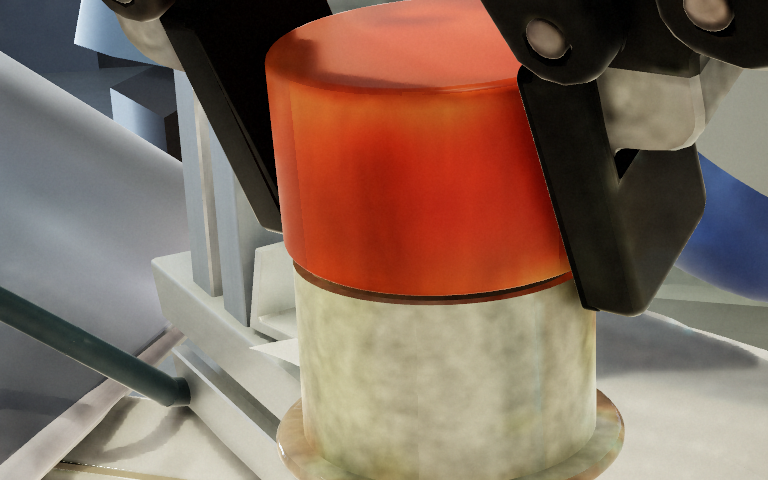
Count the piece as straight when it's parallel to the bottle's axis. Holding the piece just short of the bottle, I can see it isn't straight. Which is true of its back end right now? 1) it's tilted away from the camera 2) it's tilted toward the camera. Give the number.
2
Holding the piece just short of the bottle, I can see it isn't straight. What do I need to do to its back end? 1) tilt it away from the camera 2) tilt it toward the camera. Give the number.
1
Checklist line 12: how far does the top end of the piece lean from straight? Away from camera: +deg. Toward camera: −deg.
-4°
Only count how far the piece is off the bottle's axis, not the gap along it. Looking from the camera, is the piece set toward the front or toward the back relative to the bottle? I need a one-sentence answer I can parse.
It is set toward the back.
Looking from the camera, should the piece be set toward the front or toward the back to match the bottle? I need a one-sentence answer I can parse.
It should be set toward the front.
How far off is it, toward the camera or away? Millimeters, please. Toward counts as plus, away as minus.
-3 mm
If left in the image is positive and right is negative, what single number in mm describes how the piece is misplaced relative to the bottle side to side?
-1 mm
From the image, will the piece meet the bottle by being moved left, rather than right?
Yes
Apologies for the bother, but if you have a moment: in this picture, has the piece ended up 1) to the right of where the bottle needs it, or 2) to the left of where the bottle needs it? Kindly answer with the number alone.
1
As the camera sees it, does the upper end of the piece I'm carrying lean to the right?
No
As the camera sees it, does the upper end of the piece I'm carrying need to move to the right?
Yes
